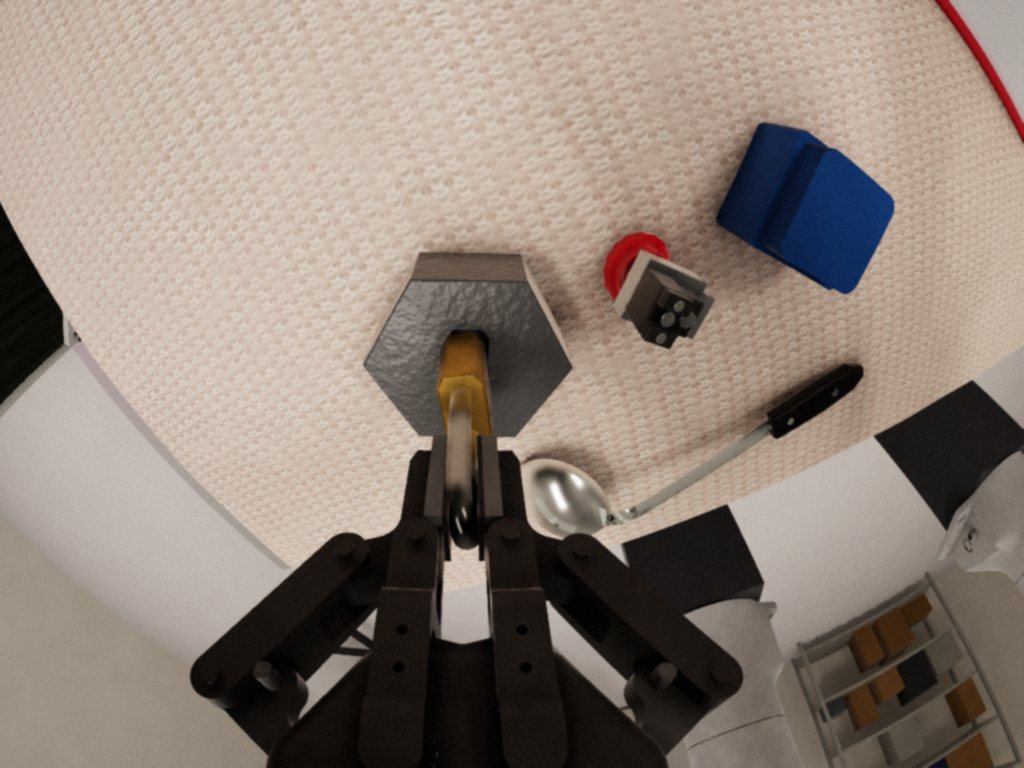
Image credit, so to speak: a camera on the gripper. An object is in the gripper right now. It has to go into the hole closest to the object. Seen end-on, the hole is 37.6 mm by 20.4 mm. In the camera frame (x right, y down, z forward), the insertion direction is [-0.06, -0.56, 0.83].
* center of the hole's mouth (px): (467,367)
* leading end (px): (466,368)
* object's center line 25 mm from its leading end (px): (465,403)
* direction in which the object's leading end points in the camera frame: [-0.07, -0.57, 0.82]
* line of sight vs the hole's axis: 32.0°
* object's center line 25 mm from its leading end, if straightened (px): (465,402)
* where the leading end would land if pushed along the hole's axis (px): (466,364)
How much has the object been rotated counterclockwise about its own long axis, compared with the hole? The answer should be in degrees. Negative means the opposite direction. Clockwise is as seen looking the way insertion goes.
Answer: 8.5
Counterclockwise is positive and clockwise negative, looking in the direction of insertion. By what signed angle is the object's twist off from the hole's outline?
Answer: +8.5°
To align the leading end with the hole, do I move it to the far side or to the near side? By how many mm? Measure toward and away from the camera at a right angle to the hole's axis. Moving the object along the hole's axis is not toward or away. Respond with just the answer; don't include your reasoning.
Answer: 1.5 mm to the far side
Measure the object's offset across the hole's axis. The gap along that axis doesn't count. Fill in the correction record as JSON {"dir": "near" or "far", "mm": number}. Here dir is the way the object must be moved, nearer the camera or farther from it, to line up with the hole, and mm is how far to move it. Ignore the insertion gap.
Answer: {"dir": "far", "mm": 1.5}
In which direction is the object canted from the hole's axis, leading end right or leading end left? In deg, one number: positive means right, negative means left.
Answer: -0.3
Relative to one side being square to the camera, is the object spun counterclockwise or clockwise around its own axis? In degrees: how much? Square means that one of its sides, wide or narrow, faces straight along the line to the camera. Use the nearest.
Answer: 9.5° counterclockwise
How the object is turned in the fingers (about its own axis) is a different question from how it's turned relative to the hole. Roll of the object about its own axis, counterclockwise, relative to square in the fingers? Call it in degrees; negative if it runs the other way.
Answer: 8.1
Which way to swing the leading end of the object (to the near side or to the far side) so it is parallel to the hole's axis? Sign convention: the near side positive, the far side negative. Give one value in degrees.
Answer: -0.9
